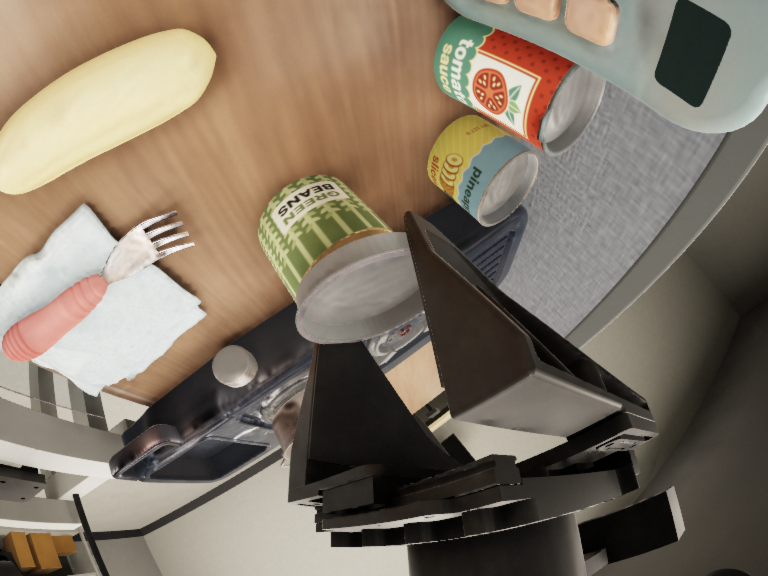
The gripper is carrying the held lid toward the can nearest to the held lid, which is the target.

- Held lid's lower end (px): (367, 282)
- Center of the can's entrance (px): (351, 276)
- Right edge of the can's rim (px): (397, 240)
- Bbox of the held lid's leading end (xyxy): [295, 231, 433, 320]
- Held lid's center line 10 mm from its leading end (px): (376, 303)
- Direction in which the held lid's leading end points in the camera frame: [-0.36, -0.81, 0.46]
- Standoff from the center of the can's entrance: 26.1 mm
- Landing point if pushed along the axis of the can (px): (334, 242)

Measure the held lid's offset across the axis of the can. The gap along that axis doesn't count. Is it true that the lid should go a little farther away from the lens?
Yes

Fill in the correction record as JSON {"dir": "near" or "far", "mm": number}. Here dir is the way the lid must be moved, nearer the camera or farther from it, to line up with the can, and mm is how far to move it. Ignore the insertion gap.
{"dir": "far", "mm": 31.7}

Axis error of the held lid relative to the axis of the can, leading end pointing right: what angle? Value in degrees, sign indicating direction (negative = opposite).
14

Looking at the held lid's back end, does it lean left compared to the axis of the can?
Yes
